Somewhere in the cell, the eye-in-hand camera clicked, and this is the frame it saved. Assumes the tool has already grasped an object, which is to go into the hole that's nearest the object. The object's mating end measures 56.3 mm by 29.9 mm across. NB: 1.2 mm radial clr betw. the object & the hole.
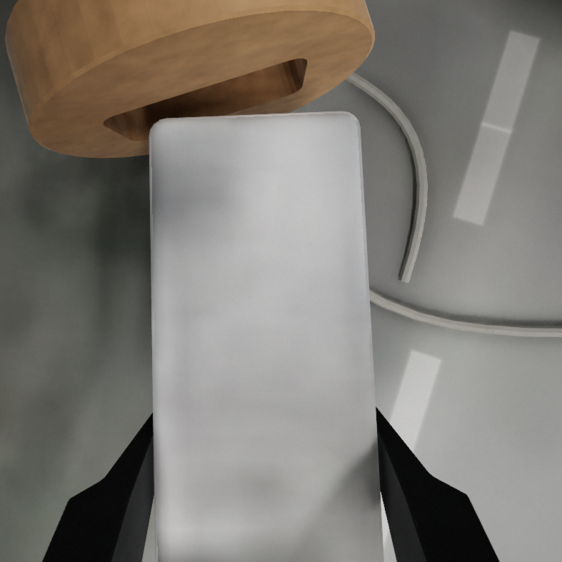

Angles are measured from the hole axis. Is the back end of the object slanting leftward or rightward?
It slants leftward.

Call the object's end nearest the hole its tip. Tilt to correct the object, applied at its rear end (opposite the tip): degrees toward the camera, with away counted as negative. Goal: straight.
-3.1°

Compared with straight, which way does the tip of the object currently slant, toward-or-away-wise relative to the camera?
Away from the camera

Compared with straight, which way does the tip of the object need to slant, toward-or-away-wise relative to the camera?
Toward the camera

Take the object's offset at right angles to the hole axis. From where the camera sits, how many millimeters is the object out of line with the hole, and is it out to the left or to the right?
10.6 mm, to the right

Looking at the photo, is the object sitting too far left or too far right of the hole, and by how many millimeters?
Too far right, 10.6 mm

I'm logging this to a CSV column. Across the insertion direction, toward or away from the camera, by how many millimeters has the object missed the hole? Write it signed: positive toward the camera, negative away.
3.4
